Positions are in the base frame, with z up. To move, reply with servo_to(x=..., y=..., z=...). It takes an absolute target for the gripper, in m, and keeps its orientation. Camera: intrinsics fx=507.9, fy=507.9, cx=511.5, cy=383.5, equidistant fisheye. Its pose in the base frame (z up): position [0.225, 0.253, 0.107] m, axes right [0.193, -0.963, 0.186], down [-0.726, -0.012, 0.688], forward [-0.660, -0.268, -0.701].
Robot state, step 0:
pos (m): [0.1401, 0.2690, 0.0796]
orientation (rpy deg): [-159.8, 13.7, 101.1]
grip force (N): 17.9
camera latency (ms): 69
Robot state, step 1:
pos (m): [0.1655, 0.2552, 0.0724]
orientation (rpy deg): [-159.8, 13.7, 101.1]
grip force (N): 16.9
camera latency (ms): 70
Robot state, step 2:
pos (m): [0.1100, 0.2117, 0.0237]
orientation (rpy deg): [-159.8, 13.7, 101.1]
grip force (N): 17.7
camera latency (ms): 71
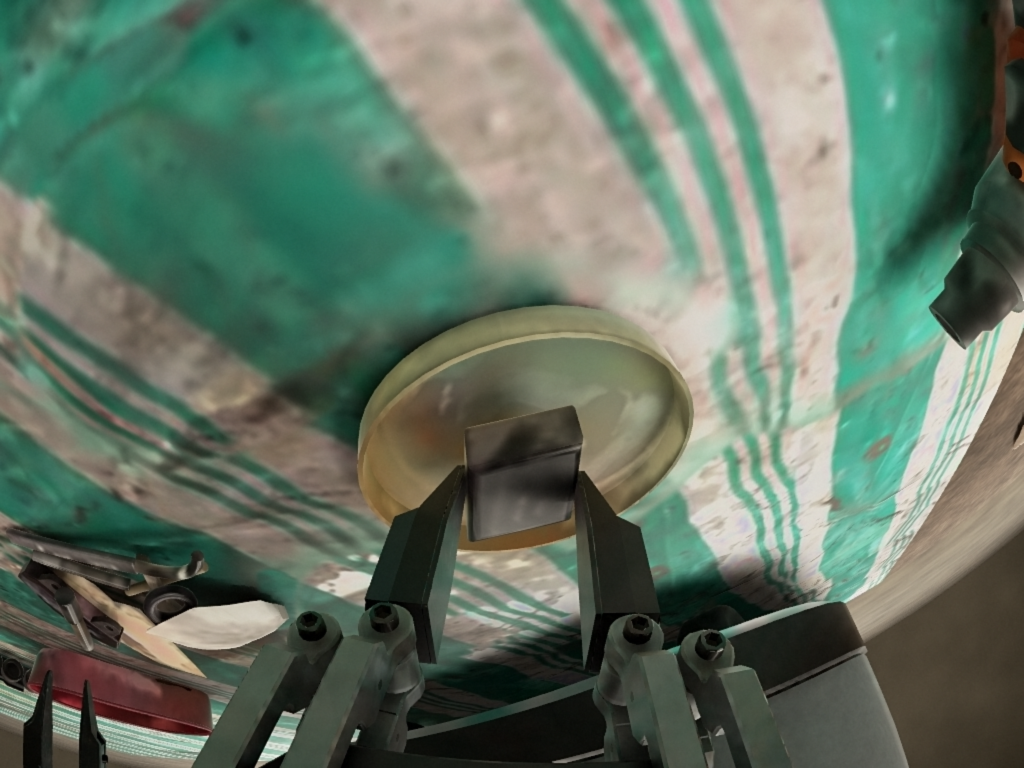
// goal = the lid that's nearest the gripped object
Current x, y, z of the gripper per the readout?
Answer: [0.1100, 0.2117, 0.0237]
